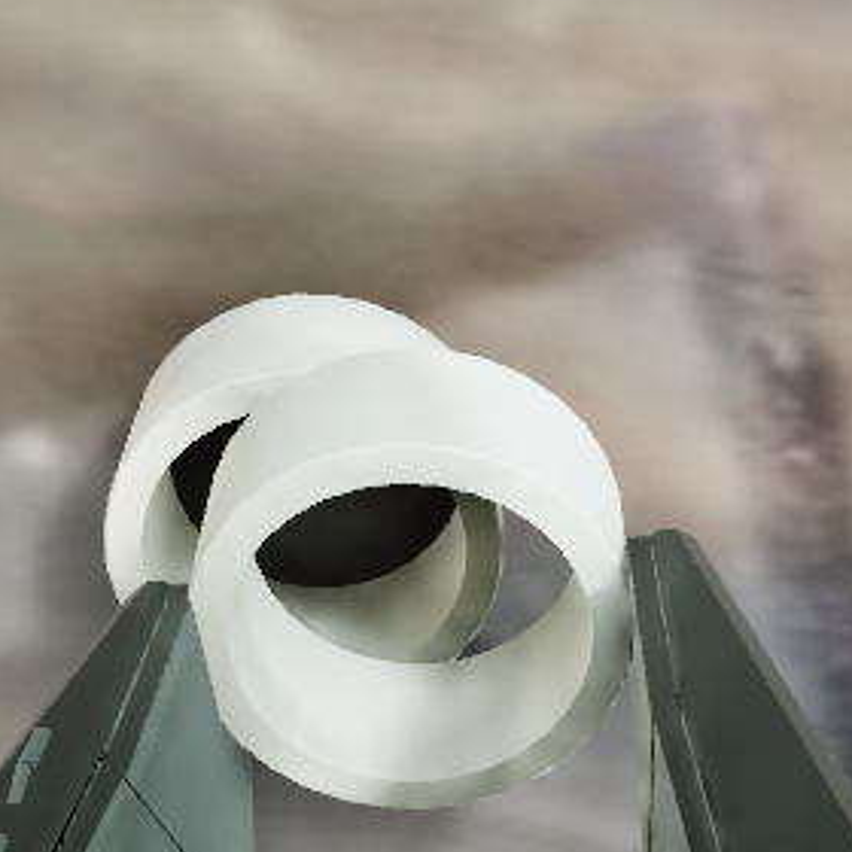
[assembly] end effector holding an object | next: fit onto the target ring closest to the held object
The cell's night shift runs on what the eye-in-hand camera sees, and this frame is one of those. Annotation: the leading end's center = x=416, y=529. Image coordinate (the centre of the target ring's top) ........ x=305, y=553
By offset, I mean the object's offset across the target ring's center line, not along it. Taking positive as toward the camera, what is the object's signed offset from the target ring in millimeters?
+3.5 mm
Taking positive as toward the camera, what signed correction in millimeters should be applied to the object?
-3.5 mm
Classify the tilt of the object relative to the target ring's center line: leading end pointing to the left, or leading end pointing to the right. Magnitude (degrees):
0 deg
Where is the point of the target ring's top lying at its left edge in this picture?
x=100, y=535
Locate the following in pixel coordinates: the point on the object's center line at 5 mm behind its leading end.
x=413, y=583
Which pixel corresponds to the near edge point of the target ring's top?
x=319, y=371
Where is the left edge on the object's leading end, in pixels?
x=208, y=510
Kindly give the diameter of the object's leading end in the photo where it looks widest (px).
413 px
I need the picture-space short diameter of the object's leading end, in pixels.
346 px
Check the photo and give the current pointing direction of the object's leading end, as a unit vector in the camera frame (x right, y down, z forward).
[-0.04, -0.53, 0.85]
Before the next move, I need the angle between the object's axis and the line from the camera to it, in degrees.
32 deg
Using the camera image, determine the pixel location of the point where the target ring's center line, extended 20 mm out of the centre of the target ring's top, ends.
x=272, y=782
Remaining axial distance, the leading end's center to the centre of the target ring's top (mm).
2.6 mm
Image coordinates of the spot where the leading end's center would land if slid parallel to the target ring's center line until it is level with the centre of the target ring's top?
x=417, y=505
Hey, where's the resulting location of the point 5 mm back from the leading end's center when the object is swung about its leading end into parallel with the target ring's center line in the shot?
x=414, y=579
